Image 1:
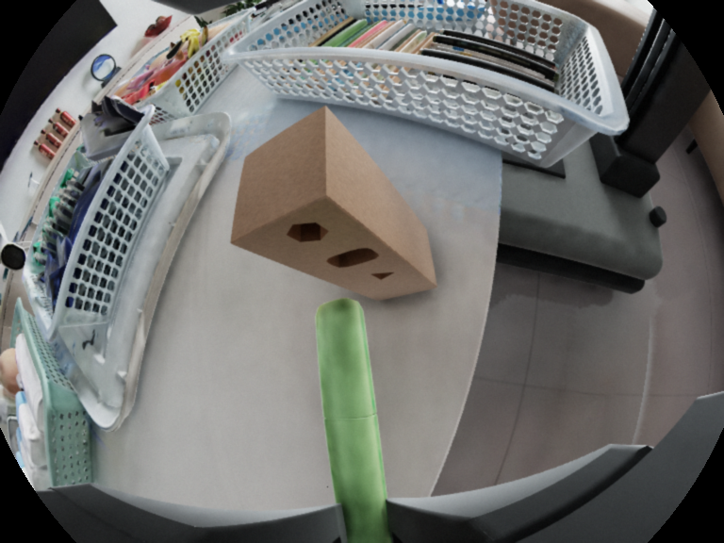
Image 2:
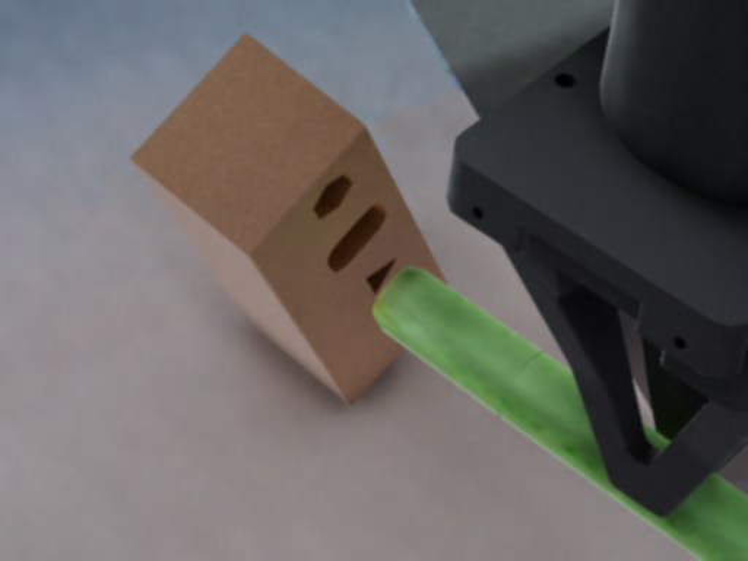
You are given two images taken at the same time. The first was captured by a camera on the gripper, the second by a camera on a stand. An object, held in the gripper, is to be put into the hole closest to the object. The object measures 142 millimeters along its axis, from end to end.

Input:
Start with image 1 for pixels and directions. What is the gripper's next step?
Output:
Tilt the object's tail end 3 degrees further from the camera, pivoting on its leading end. Move the object 0.61 cm to the right. Then push it straight in.
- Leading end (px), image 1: (337, 302)
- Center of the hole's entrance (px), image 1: (352, 258)
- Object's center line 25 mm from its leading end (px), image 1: (345, 377)
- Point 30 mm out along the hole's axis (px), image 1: (359, 344)
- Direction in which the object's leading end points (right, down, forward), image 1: [-0.11, -0.92, 0.38]
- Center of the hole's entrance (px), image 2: (357, 237)
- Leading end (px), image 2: (390, 290)
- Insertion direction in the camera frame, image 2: [-0.72, -0.58, 0.38]
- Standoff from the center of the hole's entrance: 1.55 cm
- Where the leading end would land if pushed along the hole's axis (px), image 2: (338, 249)
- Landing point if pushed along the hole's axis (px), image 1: (335, 259)
